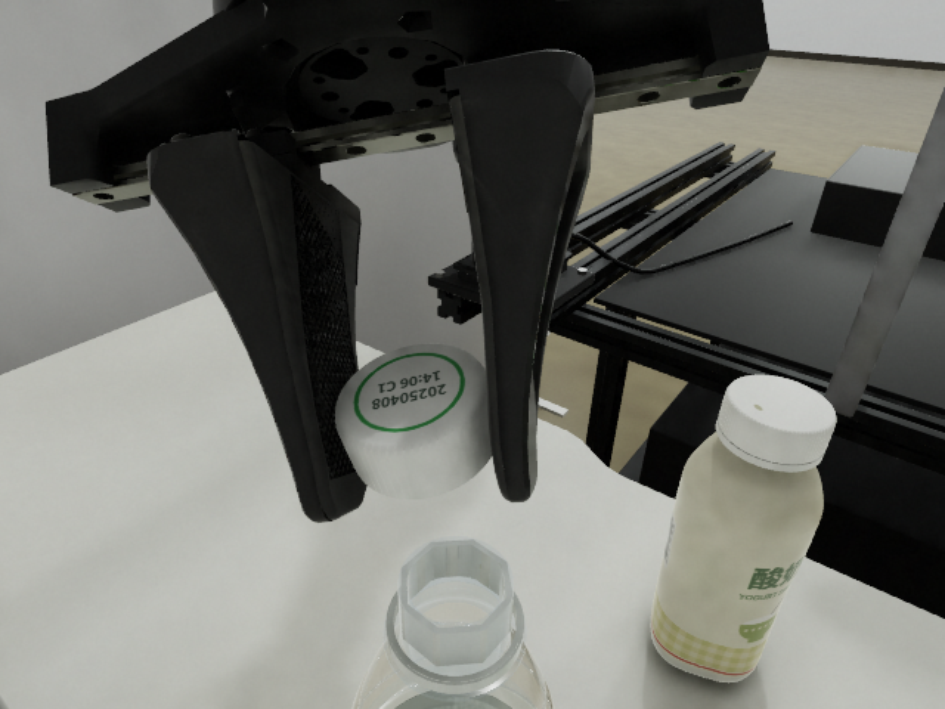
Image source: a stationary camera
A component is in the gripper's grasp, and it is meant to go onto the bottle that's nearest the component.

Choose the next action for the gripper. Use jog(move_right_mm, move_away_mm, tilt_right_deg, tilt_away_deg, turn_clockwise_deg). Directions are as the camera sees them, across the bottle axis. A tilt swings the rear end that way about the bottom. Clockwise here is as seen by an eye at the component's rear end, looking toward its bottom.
jog(5.9, -11.9, 13, 7, 0)
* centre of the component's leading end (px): (426, 439)
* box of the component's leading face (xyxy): [354, 387, 500, 501]
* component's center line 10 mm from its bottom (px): (414, 405)
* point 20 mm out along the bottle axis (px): (456, 514)
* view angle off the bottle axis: 38°
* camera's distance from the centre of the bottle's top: 14.4 cm
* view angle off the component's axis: 45°
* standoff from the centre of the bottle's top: 29.5 mm
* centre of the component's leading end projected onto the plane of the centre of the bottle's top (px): (429, 538)
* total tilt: 15°
